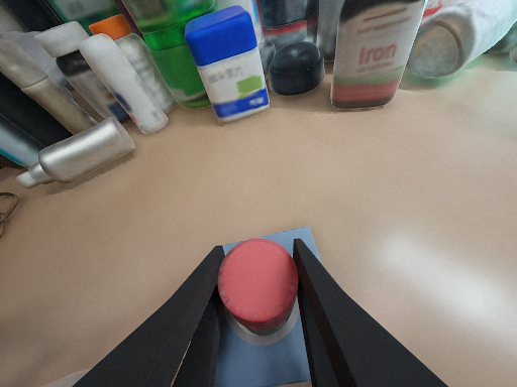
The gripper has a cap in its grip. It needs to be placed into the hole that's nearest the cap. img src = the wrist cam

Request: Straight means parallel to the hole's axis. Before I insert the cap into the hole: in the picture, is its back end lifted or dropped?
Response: Lifted
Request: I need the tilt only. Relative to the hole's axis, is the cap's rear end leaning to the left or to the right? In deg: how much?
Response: Right, 9°
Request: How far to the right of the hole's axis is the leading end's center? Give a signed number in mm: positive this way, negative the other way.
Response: 3
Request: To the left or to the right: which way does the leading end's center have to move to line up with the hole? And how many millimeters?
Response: Left, 3 mm
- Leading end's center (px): (260, 286)
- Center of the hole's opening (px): (260, 295)
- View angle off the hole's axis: 15°
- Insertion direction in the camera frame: [0.23, 0.59, 0.78]
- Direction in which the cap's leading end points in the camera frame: [0.08, 0.66, 0.75]
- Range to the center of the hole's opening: 11.3 cm
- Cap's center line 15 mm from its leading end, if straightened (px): (251, 278)
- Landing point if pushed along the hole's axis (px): (266, 293)
